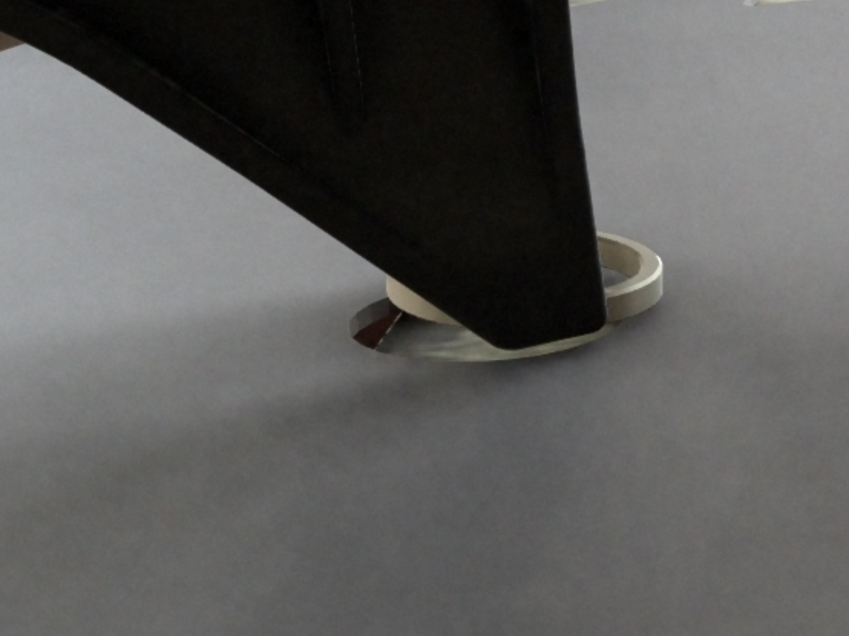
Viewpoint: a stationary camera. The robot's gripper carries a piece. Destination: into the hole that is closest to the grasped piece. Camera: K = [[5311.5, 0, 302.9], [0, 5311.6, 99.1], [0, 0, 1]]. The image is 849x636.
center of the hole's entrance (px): [486, 319]
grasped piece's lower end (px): [524, 291]
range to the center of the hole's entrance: 58.4 cm
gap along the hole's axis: 1.6 mm
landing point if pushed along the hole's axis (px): [525, 305]
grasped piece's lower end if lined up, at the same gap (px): [485, 305]

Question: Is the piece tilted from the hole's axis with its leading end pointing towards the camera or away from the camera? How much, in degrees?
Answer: 0.0 degrees

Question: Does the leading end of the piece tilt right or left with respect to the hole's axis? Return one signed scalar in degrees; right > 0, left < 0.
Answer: -3.2

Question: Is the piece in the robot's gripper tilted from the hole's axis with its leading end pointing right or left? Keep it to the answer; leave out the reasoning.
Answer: left

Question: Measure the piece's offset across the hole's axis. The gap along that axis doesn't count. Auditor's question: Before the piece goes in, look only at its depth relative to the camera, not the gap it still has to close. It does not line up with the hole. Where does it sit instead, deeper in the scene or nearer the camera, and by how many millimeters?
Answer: Deeper in the scene, 4.1 mm
